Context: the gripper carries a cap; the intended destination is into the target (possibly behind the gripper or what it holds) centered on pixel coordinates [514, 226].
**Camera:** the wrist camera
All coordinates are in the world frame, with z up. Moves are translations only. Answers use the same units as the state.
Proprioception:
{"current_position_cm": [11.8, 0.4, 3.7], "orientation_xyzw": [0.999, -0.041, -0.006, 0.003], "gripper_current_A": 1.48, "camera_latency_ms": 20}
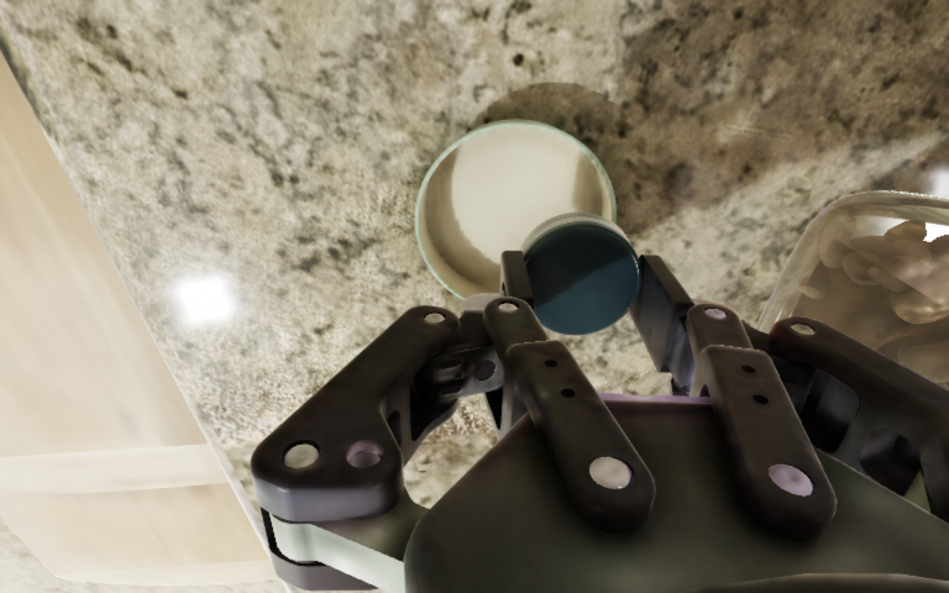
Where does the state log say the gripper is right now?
[11.8, 0.4, 3.7]
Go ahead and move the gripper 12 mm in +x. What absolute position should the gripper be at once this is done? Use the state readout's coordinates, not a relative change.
[13.0, 0.4, 3.7]
